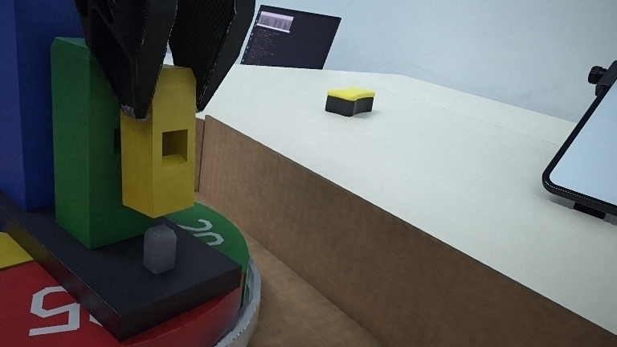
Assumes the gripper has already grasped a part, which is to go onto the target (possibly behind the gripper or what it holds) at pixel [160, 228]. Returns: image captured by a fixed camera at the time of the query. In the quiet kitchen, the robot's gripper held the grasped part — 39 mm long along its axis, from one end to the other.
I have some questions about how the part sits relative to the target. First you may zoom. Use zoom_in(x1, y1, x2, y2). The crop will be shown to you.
zoom_in(80, 90, 250, 260)
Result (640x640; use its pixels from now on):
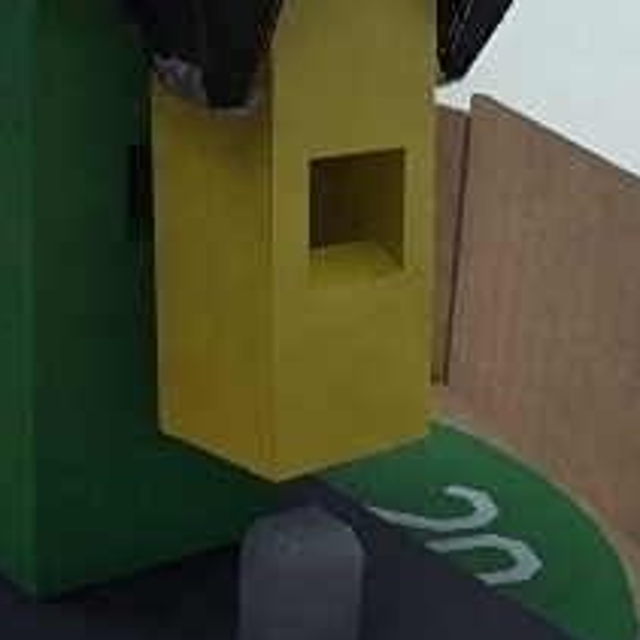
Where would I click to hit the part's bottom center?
(296, 435)
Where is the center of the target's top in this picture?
(303, 522)
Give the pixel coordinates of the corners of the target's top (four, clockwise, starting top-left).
(247, 517), (314, 498), (360, 527), (292, 547)
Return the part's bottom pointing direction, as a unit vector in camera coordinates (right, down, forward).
[-0.08, 0.96, 0.28]
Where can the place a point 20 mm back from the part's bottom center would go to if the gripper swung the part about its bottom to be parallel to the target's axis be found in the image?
(308, 180)
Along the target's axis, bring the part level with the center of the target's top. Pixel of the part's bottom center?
(293, 503)
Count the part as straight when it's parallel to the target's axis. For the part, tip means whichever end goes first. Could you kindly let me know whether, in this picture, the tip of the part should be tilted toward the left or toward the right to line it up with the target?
The tip should be tilted toward the left.
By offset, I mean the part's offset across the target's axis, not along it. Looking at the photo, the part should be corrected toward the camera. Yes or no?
Yes
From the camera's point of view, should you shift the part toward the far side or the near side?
The near side
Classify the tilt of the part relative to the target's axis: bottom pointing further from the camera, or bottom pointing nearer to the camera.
nearer
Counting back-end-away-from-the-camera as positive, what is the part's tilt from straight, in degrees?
3.6 degrees
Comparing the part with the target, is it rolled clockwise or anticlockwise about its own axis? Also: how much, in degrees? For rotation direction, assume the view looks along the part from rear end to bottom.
2.9° anticlockwise
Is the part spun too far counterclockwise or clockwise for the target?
Counterclockwise
